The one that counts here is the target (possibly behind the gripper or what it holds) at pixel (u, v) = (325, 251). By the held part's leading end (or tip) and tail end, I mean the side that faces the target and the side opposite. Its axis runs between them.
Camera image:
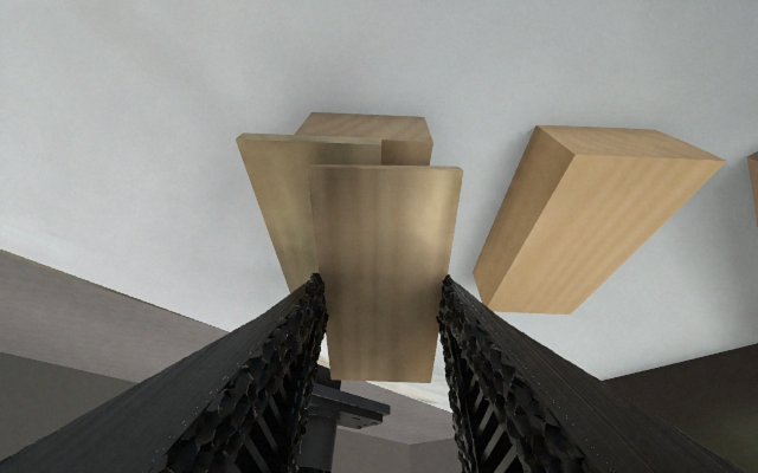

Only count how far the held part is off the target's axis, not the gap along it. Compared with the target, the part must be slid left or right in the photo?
Left

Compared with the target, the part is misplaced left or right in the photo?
Right

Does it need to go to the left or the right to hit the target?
left

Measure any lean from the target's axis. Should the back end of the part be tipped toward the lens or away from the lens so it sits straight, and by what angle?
Away from the lens, 16°

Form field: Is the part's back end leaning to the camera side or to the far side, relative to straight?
The back end leans 16° to the camera side.

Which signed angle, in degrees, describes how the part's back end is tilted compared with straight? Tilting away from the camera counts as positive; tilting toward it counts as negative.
-16°

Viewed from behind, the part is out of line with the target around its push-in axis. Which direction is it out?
Counterclockwise

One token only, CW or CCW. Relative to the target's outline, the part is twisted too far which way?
CCW

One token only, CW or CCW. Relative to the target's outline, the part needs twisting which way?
CW

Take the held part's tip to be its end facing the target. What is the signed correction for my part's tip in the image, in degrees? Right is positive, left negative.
-3°

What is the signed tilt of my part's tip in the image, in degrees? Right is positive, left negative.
3°

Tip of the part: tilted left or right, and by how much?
Right by 3°
